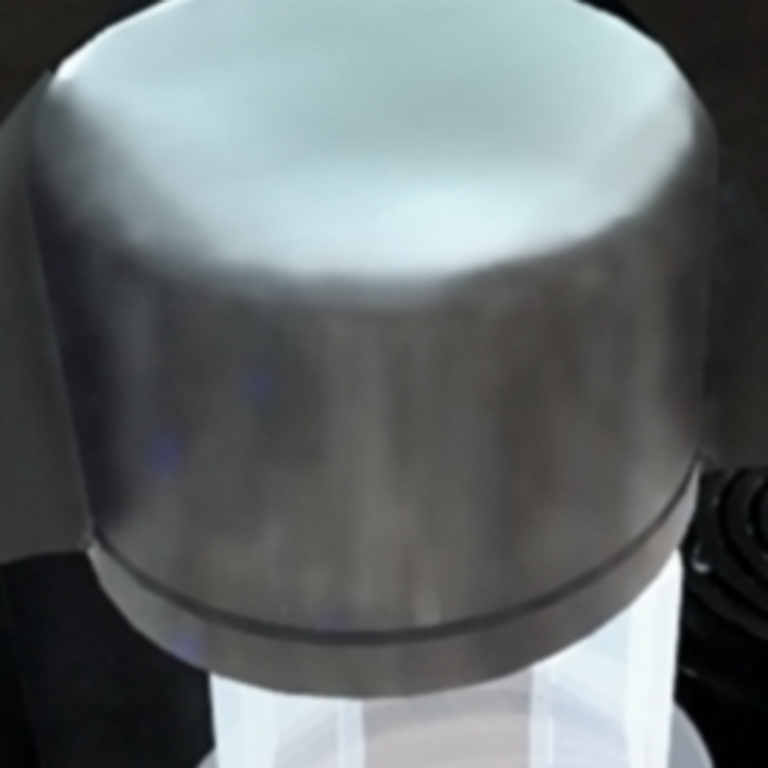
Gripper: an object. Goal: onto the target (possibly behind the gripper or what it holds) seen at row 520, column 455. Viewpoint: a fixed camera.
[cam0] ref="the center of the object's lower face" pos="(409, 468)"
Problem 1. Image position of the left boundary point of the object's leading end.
(89, 486)
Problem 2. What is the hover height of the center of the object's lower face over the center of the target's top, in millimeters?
4 mm
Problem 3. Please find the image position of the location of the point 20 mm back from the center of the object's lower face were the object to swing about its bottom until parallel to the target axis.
(403, 122)
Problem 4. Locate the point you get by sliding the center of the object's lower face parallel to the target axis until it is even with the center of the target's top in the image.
(410, 527)
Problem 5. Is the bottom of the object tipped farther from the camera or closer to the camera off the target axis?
Farther
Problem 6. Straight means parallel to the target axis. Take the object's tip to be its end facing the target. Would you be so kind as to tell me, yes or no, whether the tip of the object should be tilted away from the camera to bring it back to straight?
No
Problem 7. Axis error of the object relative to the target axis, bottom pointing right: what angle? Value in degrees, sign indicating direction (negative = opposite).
0.8
